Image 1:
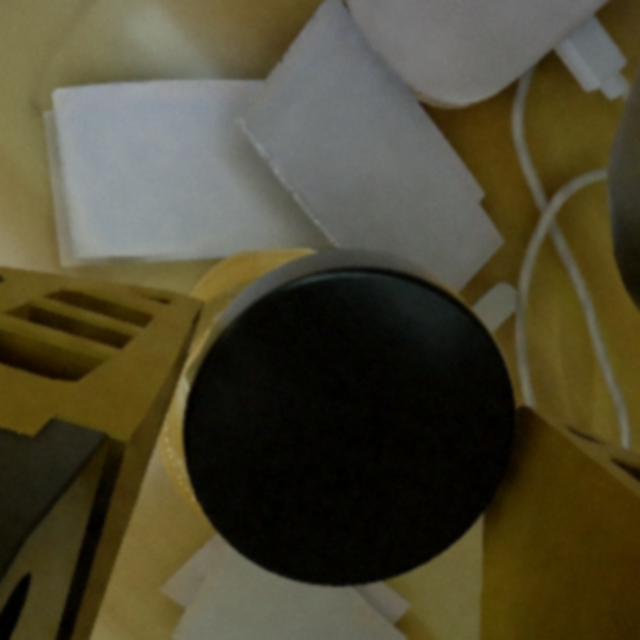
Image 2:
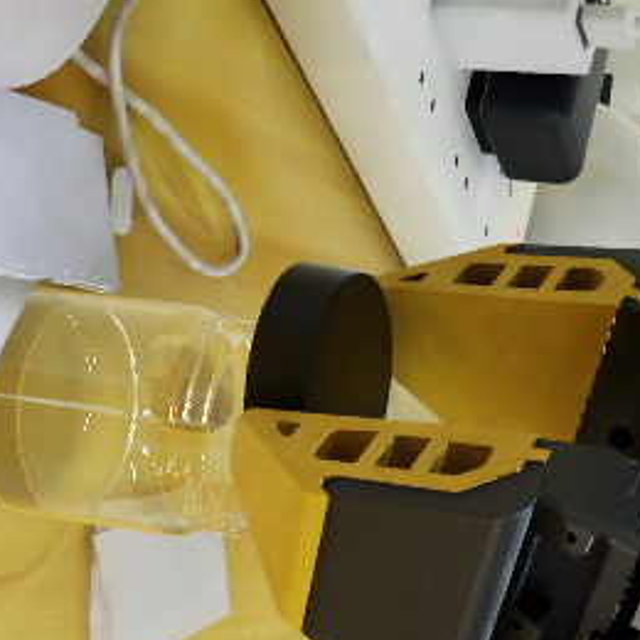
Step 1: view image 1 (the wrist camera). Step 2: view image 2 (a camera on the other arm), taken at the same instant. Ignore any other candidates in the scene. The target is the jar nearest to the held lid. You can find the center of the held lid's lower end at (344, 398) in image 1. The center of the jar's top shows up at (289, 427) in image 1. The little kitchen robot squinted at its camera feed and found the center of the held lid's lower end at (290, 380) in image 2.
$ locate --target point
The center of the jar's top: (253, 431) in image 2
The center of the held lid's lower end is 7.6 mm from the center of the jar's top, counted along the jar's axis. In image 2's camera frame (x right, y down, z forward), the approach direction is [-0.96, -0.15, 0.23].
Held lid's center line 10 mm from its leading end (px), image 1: (351, 425)
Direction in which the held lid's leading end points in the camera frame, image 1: [-0.11, -0.22, 0.97]
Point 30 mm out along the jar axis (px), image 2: (385, 448)
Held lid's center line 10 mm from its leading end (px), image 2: (334, 388)
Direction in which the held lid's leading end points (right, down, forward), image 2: [-0.96, -0.20, 0.20]
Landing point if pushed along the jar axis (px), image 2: (256, 376)
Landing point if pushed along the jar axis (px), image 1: (338, 382)
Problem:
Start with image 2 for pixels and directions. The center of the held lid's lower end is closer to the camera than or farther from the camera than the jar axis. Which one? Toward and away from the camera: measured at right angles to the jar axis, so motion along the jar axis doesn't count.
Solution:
Closer
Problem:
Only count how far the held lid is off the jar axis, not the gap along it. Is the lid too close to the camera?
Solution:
Yes.
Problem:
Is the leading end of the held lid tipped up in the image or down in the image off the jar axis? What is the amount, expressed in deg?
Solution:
2.8 deg up
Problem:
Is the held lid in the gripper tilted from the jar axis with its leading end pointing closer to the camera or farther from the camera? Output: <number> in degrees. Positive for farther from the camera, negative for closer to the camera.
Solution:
-1.3
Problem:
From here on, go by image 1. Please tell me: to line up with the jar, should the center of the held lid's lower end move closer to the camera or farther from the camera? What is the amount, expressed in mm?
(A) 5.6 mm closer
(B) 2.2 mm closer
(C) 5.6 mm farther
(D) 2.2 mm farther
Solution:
C
